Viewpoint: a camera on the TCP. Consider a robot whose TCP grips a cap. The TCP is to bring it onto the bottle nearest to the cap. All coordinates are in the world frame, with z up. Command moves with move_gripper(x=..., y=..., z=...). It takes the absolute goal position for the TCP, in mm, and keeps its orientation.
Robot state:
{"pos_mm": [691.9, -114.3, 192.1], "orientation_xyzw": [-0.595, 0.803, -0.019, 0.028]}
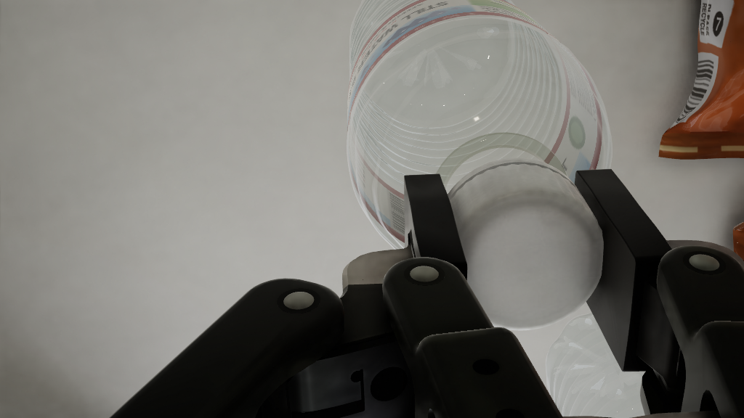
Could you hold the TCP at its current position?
move_gripper(x=691.9, y=-114.3, z=192.1)
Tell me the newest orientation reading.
[-0.595, 0.803, -0.019, 0.028]
